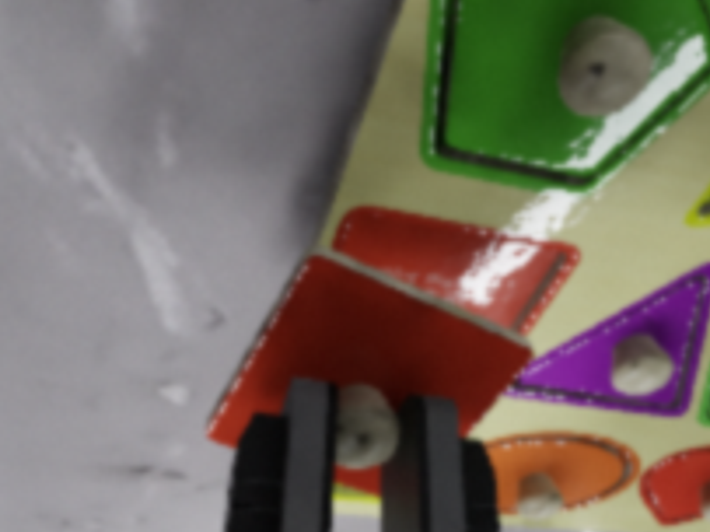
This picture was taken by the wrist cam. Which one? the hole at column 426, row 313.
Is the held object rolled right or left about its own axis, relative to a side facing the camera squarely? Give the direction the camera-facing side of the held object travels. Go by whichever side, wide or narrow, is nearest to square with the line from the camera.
right

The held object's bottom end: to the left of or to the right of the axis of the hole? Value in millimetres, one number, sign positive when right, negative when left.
-13.4

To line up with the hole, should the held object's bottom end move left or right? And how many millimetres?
right, 13.4 mm

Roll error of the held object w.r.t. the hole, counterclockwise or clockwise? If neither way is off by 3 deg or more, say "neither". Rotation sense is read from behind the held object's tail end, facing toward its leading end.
clockwise

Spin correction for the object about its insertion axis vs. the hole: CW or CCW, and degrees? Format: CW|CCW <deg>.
CCW 13

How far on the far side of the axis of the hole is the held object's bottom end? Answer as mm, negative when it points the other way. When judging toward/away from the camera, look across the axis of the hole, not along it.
-16.2

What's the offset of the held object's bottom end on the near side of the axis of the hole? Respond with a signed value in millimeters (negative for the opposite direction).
16.2

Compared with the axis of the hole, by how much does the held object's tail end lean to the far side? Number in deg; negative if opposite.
-13

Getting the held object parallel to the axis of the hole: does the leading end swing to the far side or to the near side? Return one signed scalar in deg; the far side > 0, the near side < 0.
-13
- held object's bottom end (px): (364, 383)
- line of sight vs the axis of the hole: 49 deg
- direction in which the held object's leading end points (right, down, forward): [-0.06, -0.65, 0.76]
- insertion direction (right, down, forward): [-0.09, -0.80, 0.59]
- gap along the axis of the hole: 28.0 mm
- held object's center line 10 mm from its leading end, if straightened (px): (369, 432)
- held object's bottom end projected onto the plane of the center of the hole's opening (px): (351, 267)
